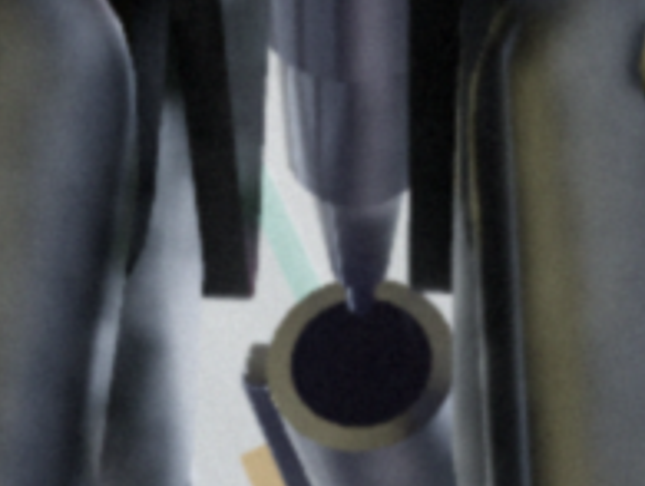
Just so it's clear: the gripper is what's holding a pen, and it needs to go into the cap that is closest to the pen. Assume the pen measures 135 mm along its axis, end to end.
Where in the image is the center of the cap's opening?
[360, 361]
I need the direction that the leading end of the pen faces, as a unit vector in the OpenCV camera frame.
[0.11, 0.71, 0.70]
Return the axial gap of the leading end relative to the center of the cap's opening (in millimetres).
2.8 mm
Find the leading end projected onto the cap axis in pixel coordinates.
[352, 338]
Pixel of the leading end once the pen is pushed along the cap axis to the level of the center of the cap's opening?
[368, 335]
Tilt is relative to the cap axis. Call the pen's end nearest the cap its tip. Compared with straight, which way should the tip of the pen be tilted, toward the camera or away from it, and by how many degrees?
Away from the camera, 3°
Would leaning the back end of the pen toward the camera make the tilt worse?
No
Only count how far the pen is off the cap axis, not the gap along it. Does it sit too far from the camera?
Yes.
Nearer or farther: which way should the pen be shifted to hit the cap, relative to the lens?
Nearer
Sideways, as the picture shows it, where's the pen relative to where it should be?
Too far right
